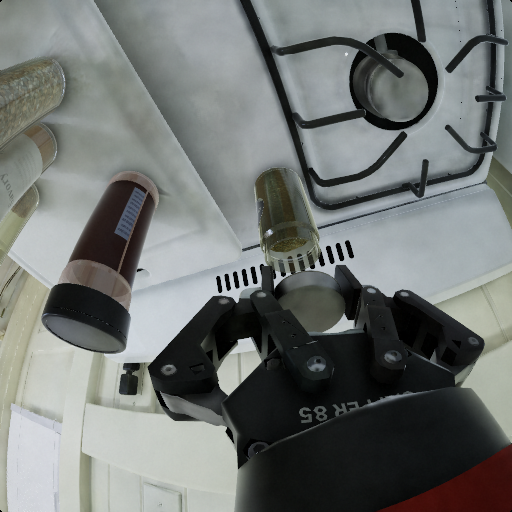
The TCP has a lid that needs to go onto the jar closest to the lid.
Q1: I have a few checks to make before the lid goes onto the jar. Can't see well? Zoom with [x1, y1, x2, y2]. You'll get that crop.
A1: [230, 220, 350, 340]
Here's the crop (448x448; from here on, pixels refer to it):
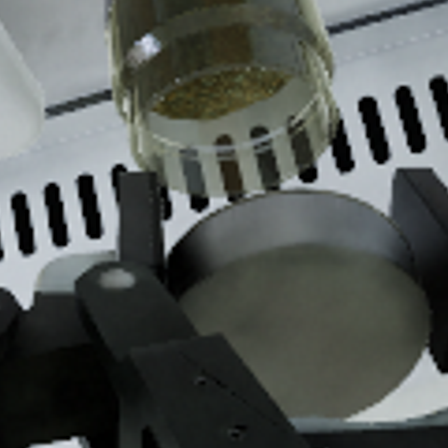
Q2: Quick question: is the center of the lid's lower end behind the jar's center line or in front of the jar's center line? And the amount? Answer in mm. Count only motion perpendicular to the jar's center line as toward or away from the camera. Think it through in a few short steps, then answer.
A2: Leading end at x=286, y=292, jar at x=234, y=136
Gap along the axis ≈ 32.7 mm
Pushed straight on, it lands at x=257, y=144
Its miss has a component of 12.6 px away from the viewer
Scale that way ≈ 3.2 px/mm
Offset = 12.6 / 3.2 = 3.9 mm
=> 3.9 mm behind
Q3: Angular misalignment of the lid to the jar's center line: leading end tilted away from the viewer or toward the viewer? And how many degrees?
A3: 18° away
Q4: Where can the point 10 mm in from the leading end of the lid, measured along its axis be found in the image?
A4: x=293, y=333
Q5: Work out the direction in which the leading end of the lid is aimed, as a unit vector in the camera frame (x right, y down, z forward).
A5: [0.03, -0.55, 0.84]
